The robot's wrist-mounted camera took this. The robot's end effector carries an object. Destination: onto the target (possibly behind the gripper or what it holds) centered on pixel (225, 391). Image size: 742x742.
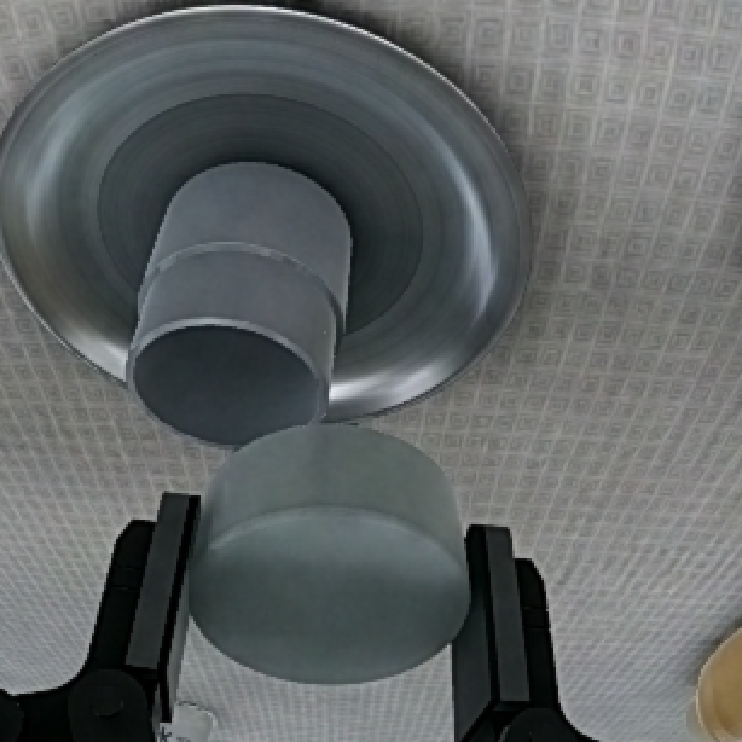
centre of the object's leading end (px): (330, 523)
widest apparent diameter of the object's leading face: 258 px
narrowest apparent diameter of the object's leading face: 180 px
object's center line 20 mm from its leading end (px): (328, 602)
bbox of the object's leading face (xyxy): [201, 422, 459, 603]
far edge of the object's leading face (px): (312, 602)
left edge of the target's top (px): (124, 376)
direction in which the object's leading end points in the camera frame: [0.09, -0.64, 0.76]
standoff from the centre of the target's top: 28.1 mm
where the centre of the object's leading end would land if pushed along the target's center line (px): (340, 412)
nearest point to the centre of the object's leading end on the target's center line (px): (203, 500)
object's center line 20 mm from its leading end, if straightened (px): (321, 615)

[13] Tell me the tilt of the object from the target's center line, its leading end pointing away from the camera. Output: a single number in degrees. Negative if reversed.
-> 14

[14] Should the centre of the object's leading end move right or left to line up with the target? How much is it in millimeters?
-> left, 25.5 mm

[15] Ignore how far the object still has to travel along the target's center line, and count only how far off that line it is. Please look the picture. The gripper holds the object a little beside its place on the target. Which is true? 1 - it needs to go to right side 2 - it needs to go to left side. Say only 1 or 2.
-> 2

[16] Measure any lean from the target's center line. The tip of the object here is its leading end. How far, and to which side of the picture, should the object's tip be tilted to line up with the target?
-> 2° to the right

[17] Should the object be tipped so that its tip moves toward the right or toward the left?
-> Its tip should move toward the right.

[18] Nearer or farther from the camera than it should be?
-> farther
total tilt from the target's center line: 14 degrees
